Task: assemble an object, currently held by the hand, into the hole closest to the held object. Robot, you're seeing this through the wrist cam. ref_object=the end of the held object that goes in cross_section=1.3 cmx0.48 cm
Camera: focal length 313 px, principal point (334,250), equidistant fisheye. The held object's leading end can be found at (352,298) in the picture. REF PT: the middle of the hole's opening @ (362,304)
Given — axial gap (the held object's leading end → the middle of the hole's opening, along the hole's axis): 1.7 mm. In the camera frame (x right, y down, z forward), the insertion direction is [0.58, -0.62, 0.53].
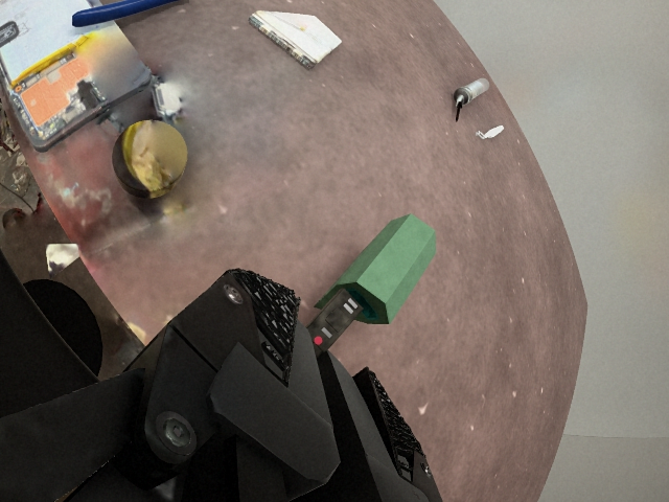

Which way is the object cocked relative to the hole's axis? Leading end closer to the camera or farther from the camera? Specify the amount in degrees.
Closer, 7°

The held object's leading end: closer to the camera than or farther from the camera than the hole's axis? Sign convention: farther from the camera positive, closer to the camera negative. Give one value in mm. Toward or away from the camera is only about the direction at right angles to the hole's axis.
-2

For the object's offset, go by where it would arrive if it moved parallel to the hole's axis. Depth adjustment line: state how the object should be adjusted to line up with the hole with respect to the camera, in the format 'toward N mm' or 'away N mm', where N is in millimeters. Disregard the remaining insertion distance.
away 2 mm

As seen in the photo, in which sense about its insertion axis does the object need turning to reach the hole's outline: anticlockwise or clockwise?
clockwise

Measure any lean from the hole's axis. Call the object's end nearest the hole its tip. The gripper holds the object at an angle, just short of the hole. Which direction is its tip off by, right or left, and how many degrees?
Right, 3 degrees
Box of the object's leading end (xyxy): [341, 287, 363, 308]
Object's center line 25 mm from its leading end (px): (314,341)
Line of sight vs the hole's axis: 62°
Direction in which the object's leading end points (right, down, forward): [0.64, -0.65, 0.41]
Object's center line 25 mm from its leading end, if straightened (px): (317,341)
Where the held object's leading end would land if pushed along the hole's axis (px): (354,295)
